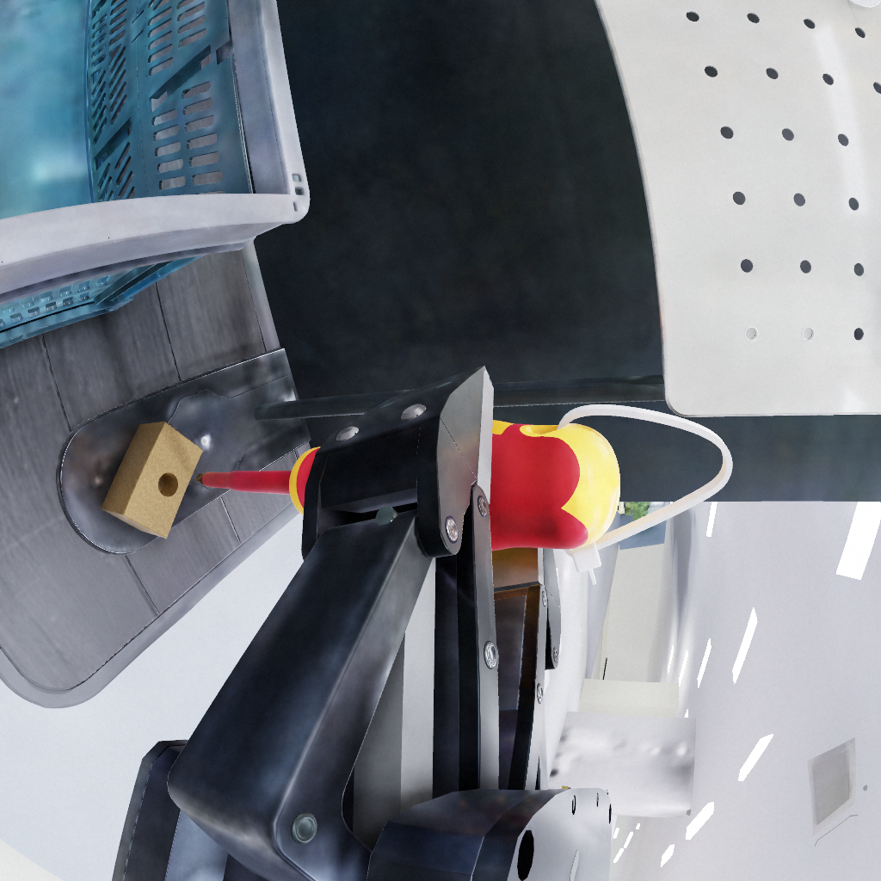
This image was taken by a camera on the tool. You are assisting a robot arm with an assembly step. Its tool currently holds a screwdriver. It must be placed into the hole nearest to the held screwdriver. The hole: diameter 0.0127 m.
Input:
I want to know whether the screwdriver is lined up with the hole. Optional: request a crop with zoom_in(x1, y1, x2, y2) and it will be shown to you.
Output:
zoom_in(130, 420, 250, 540)
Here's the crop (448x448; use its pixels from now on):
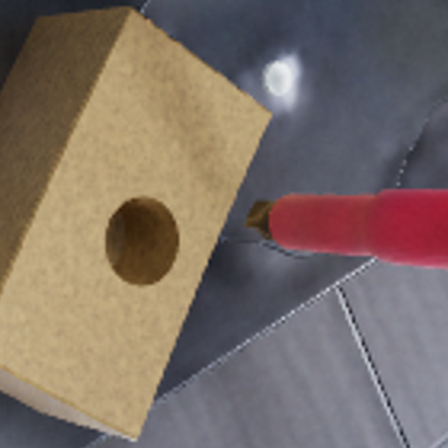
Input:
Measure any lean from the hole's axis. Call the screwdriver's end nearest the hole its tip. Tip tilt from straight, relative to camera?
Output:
11° away from the camera.
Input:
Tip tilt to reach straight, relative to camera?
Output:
11° toward the camera.
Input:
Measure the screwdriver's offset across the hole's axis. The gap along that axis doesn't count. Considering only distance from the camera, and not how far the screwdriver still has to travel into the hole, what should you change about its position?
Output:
Move it closer to the camera
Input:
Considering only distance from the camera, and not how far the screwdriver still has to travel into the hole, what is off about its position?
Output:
It is too far from the camera
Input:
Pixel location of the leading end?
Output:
[249, 219]
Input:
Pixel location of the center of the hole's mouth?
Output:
[142, 241]
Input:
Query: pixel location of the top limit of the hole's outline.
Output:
[145, 195]
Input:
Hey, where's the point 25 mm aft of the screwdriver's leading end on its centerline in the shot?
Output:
[319, 224]
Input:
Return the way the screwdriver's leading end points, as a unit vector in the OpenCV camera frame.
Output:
[-0.81, 0.05, 0.58]
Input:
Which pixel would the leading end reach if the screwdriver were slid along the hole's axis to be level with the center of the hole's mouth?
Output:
[231, 218]
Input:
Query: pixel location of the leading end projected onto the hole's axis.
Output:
[159, 243]
